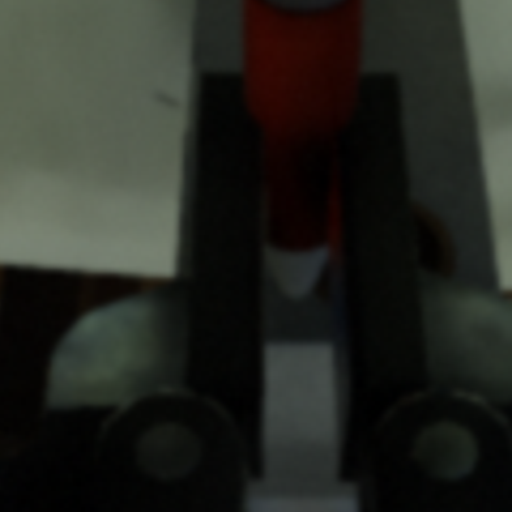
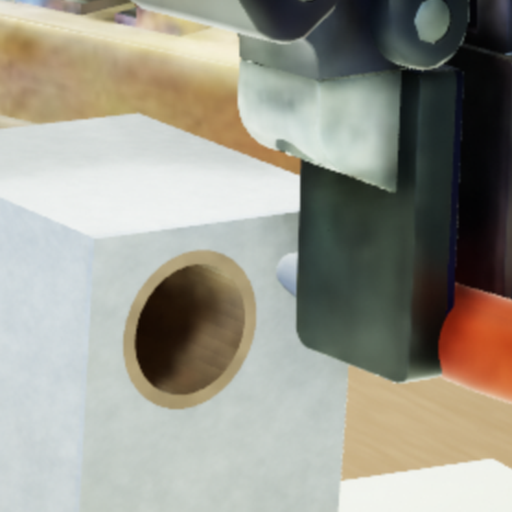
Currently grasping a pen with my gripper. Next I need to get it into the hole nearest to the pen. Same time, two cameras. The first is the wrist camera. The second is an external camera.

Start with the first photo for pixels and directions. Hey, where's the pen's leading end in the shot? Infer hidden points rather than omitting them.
(295, 284)
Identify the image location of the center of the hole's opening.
(377, 254)
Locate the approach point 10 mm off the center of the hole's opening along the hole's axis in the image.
(382, 209)
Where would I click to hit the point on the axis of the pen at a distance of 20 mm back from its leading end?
(297, 192)
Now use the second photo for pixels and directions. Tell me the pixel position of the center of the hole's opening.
(190, 329)
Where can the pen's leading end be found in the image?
(287, 269)
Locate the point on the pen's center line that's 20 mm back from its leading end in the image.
(388, 304)
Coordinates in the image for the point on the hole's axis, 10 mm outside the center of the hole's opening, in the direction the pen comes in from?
(238, 351)
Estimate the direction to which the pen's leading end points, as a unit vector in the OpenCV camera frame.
[-0.58, -0.20, 0.79]
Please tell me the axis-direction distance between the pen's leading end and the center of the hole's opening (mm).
5.0
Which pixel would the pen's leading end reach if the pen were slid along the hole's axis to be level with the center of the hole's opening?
(263, 259)
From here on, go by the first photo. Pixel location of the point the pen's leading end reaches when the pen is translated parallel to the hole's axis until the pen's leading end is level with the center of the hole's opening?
(295, 305)
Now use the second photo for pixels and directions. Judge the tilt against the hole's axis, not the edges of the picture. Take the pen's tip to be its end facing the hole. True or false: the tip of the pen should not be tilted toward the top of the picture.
False
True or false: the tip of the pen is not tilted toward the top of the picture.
True
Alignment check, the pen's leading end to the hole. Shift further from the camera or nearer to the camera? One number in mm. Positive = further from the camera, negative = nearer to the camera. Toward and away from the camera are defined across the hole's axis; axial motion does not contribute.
-6.4
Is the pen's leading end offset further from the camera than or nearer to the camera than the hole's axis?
Further
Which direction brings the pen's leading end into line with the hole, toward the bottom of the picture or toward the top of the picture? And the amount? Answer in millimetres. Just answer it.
11.7 mm down
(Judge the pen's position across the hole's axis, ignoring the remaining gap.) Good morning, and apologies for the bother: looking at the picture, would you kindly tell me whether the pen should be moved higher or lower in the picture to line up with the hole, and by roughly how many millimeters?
Lower, by 11.7 mm
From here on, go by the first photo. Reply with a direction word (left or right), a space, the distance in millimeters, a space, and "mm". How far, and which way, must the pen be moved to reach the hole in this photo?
right 10.1 mm
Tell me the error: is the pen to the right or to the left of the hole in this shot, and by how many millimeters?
To the left, 10.1 millimeters
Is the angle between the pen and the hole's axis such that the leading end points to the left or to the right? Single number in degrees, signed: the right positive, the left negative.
0
